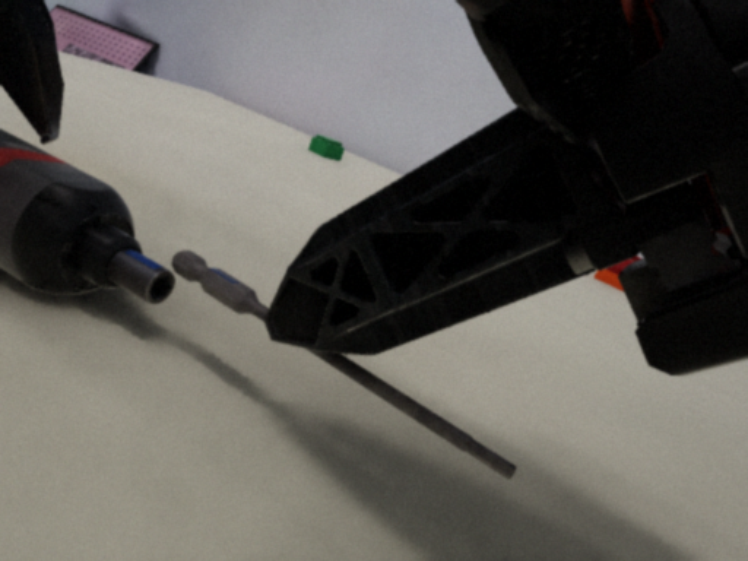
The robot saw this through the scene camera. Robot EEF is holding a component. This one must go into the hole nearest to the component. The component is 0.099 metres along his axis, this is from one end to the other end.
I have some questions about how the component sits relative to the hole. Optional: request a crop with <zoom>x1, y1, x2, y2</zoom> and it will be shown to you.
<zoom>80, 180, 270, 370</zoom>
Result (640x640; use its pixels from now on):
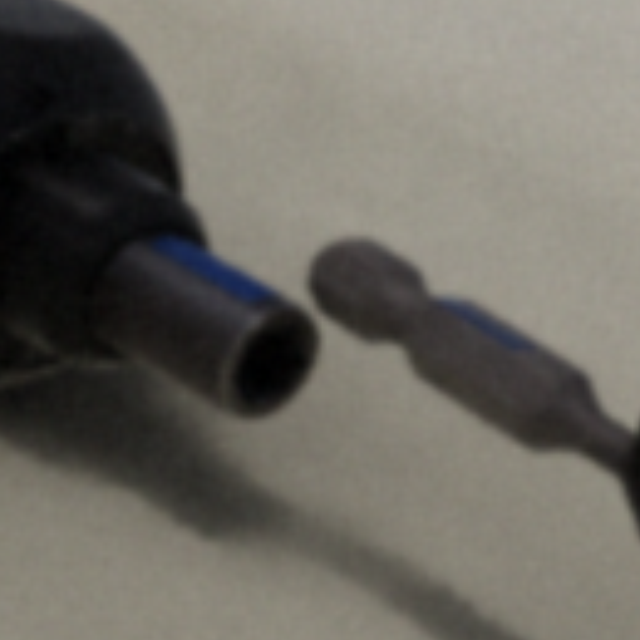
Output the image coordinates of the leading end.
(336, 269)
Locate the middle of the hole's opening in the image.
(272, 365)
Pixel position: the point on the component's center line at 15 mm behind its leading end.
(463, 350)
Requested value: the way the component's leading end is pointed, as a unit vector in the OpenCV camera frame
[-0.80, -0.43, 0.41]
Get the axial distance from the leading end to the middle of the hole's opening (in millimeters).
2
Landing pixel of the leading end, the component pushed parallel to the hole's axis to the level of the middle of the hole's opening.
(321, 261)
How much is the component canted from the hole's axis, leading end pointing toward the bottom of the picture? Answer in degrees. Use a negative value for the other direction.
-3
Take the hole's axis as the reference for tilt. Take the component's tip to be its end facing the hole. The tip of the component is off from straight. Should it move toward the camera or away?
toward
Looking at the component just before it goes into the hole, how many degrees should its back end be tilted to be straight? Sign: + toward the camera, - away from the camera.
-5°
